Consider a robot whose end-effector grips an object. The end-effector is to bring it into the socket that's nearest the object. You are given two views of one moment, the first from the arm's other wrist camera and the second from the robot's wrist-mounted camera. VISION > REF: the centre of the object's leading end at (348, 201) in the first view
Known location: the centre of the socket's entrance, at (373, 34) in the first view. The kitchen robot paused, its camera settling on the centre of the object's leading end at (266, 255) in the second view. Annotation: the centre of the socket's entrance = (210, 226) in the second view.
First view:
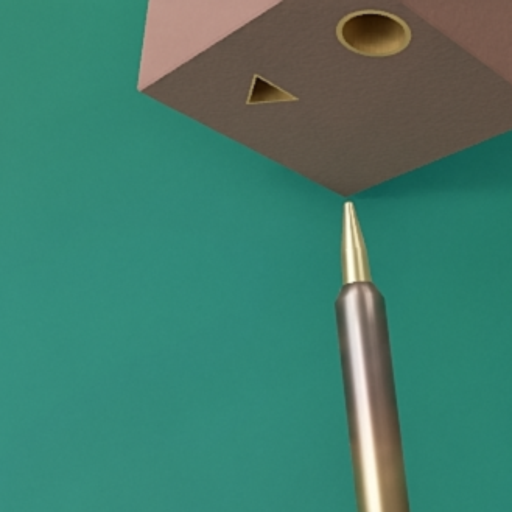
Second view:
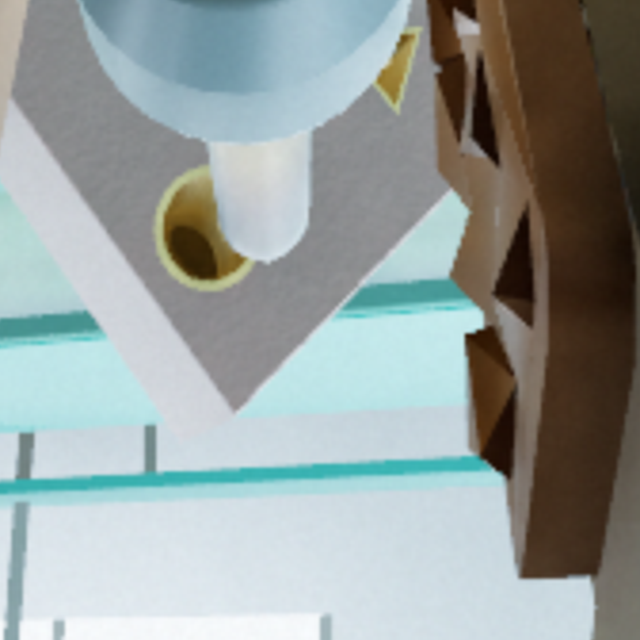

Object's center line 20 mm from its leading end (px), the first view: (362, 325)
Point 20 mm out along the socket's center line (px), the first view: (365, 140)
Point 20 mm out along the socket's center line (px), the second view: (234, 195)
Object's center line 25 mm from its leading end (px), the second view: (262, 181)
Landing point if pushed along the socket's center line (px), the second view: (218, 301)
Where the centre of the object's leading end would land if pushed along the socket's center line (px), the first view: (363, 5)
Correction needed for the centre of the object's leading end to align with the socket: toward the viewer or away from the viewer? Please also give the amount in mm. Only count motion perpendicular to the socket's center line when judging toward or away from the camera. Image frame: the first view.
7.2 mm away
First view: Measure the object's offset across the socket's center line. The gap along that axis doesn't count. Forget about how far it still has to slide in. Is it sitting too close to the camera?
Yes
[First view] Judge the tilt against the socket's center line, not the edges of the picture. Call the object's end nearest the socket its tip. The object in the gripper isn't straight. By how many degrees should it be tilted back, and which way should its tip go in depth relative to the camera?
3°, tip away from the camera
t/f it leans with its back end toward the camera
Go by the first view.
false
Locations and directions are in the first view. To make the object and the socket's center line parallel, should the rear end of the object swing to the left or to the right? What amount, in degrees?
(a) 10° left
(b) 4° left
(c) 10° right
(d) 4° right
a
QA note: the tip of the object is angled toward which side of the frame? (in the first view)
Left
